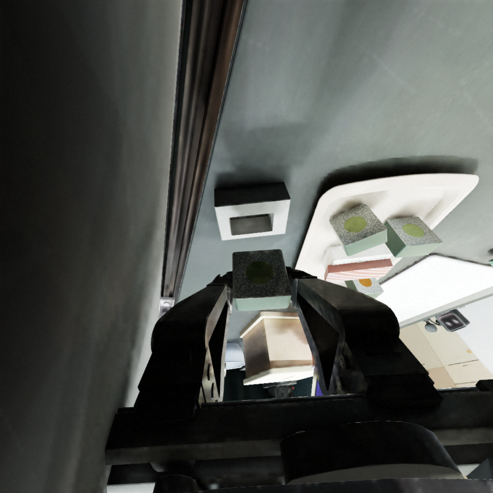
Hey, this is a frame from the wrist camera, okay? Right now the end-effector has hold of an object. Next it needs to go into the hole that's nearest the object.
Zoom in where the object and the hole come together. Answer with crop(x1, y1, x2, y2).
crop(190, 180, 340, 330)
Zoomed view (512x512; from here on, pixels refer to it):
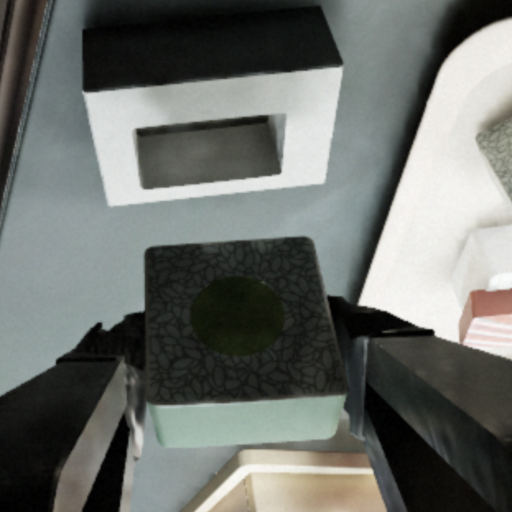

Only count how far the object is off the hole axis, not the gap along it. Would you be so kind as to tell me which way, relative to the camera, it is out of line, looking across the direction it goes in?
Away from the camera

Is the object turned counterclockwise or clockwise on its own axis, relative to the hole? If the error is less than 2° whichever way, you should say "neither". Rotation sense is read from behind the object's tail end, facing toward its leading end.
neither

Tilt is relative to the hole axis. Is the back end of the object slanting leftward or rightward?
It slants leftward.

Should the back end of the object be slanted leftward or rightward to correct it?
It should be slanted rightward.

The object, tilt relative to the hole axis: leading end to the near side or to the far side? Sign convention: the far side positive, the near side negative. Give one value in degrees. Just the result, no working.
0
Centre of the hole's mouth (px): (210, 153)
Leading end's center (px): (228, 266)
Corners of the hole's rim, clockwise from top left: (131, 128), (287, 112), (281, 175), (140, 190)
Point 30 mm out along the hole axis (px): (226, 245)
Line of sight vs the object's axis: 55°
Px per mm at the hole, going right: 3.9
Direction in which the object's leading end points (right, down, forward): [-0.04, -0.79, 0.62]
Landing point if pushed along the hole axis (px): (210, 160)
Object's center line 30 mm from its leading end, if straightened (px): (249, 387)
